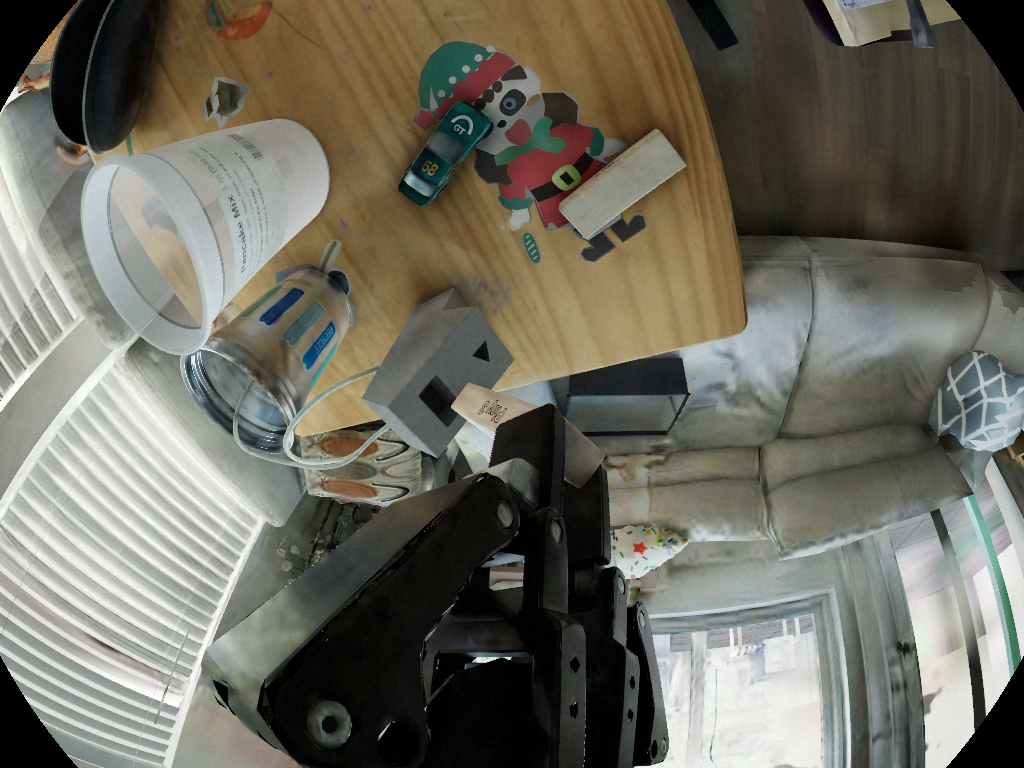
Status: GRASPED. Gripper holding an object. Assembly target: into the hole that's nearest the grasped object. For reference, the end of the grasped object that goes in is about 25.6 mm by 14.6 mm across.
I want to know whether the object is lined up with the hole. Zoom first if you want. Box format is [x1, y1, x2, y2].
[320, 260, 630, 570]
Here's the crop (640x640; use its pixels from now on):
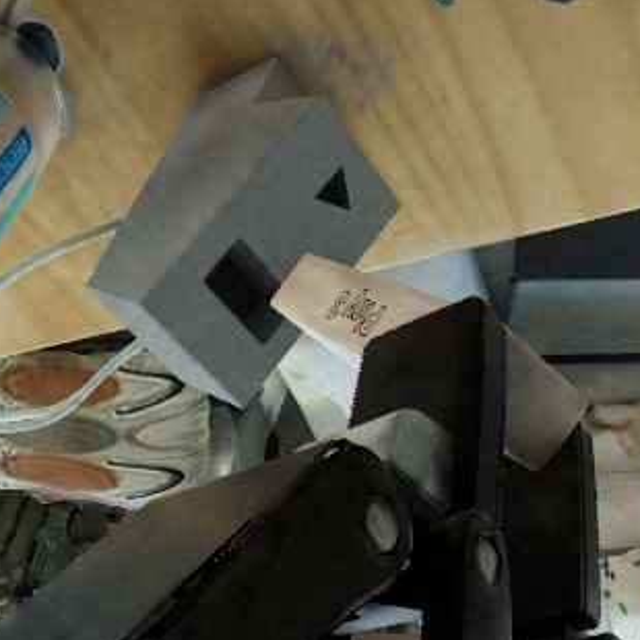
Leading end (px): (327, 308)
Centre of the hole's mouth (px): (251, 292)
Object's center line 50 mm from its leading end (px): (436, 361)
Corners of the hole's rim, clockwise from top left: (239, 236), (297, 303), (263, 346), (202, 280)
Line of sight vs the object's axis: 25°
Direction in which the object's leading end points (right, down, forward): [-0.46, -0.13, 0.88]
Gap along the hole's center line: 33.8 mm
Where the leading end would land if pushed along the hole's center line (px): (251, 292)
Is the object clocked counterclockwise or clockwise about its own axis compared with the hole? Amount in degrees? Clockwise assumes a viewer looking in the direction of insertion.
Counterclockwise, 8°
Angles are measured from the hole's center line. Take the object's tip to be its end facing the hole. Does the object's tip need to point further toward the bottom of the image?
Yes
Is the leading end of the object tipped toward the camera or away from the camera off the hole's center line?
Away
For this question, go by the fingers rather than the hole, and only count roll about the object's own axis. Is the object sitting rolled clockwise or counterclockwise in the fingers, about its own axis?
Counterclockwise
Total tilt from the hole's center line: 14°
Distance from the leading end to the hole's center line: 0.2 mm
